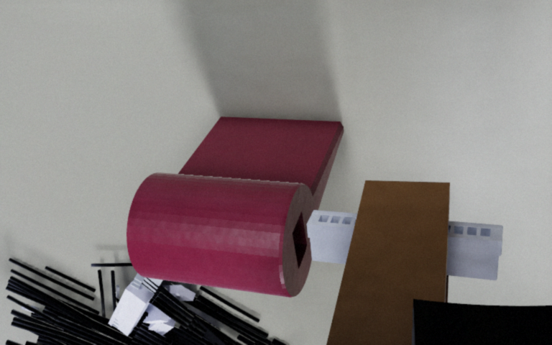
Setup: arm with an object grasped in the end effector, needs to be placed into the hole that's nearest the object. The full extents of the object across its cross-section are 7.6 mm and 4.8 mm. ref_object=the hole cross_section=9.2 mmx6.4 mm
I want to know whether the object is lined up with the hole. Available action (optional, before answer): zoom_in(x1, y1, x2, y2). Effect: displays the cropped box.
zoom_in(160, 25, 480, 345)
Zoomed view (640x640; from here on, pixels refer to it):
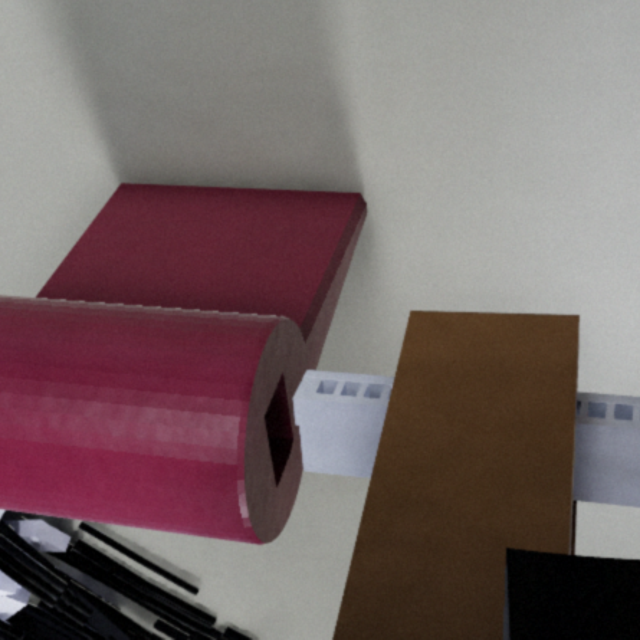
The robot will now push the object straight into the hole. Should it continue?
No. Turn the object 9° counterclockwise, as seen from its tail end. Move the object 1 mm down in the image and 8 mm away from the camera. Then slide it straight in.
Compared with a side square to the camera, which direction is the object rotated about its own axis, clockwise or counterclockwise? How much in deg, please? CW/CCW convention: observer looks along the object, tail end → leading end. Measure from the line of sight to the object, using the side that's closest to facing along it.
Counterclockwise, 34°
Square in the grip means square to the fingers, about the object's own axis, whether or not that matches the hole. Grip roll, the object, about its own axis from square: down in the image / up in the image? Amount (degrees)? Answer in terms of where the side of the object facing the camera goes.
Up, 10°
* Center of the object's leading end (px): (302, 420)
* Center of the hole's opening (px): (279, 430)
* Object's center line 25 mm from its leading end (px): (600, 448)
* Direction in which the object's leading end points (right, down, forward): [-0.94, -0.06, 0.33]
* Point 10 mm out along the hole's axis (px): (384, 441)
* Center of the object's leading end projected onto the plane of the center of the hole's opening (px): (257, 415)
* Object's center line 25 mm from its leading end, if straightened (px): (600, 450)
